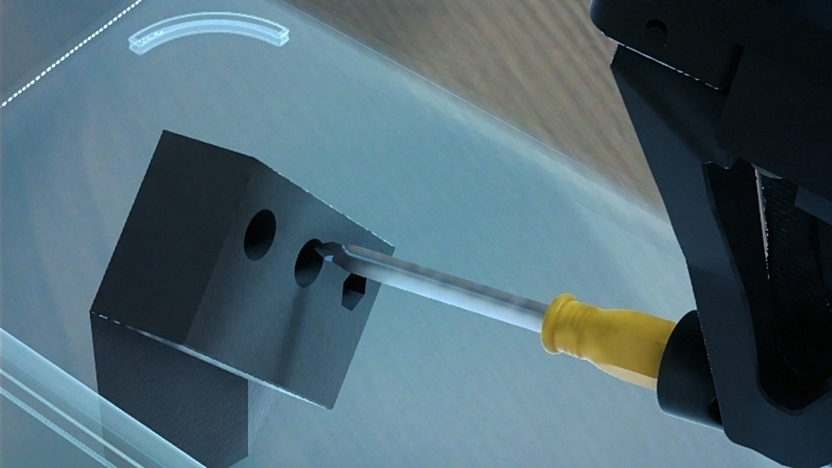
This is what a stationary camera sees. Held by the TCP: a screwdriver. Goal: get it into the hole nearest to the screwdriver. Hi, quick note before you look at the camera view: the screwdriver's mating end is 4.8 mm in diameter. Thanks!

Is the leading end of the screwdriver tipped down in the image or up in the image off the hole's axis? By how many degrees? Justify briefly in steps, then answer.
Leading end at [316, 247]
50 mm back along its center line: [563, 324]
If it were straight, that would be at [563, 328]
The difference has a component of 4.0 px up in the image
At about 6.04 px/mm, that's 4.0 / 6.04 = 0.7 mm
Its tail end leans asin(0.7 / 50) = 1° that way, so its leading end points down in the image
Answer: 1° down

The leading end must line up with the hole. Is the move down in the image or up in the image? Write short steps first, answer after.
Leading end at [316, 247], hole at [309, 263]
Gap along the axis ≈ 1.2 mm
Pushed straight in, it lands at [311, 245]
Its miss has a component of 17.0 px up in the image
Scale that way ≈ 5.61 px/mm
Offset = 17.0 / 5.61 = 3.0 mm
Answer: Down

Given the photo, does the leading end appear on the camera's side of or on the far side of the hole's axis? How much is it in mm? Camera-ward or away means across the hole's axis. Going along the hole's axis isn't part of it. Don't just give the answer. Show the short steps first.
Leading end at [316, 247], hole at [309, 263]
Gap along the axis ≈ 1.2 mm
Pushed straight in, it lands at [311, 245]
Its miss has a component of 3.9 px towards the camera
Scale that way ≈ 2.88 px/mm
Offset = 3.9 / 2.88 = 1.4 mm
Answer: 1.4 mm to the camera's side

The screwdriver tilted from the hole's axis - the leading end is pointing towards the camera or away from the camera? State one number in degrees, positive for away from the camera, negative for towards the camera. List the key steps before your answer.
Leading end at [316, 247]
50 mm back along its center line: [563, 324]
If it were straight, that would be at [563, 328]
The difference has a component of 1.4 px towards the camera
At about 2.39 px/mm, that's 1.4 / 2.39 = 0.6 mm
Its tail end leans asin(0.6 / 50) = 1° that way, so its leading end points away from the camera
Answer: +1
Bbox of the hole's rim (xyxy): [294, 238, 323, 287]
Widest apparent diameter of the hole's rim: 51 px
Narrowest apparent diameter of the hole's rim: 26 px
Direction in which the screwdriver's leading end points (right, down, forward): [-0.84, -0.25, 0.48]
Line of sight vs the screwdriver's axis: 59°
